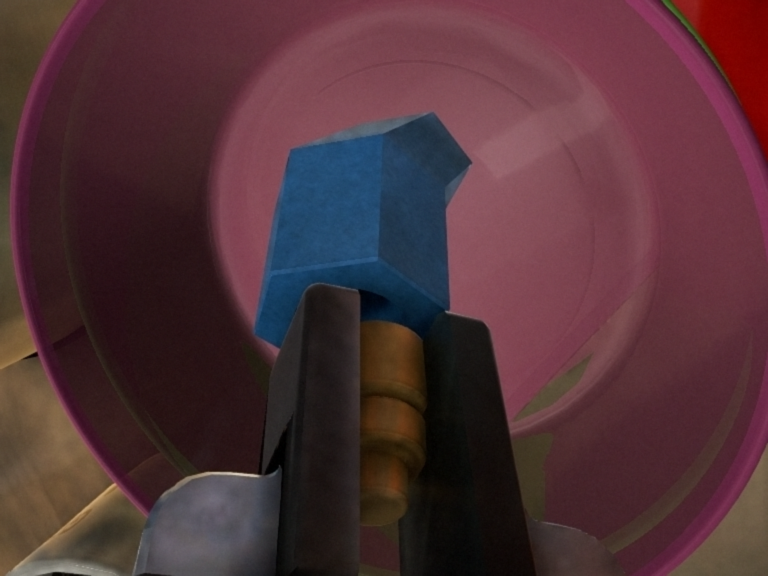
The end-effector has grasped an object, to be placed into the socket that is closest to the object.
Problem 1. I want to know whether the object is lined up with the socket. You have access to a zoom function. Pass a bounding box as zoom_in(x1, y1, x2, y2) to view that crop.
zoom_in(180, 166, 590, 576)
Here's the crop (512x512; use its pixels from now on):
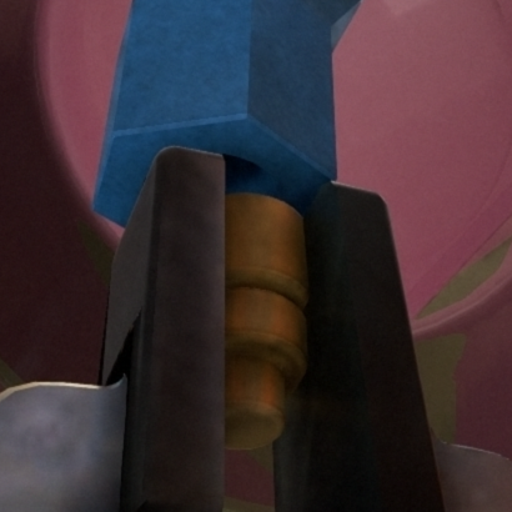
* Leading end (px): [242, 237]
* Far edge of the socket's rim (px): [209, 236]
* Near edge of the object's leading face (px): [245, 189]
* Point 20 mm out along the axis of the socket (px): [200, 352]
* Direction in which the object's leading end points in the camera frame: [-0.01, -0.68, 0.73]
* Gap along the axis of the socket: 5.5 mm

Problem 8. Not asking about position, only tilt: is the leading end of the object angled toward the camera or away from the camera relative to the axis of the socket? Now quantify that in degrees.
Away, 7.9 degrees

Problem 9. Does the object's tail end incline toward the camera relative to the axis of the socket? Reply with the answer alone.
Yes

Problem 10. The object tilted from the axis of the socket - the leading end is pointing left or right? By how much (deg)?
Left, 1.3 degrees

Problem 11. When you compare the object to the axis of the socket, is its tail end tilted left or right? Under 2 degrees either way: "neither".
neither
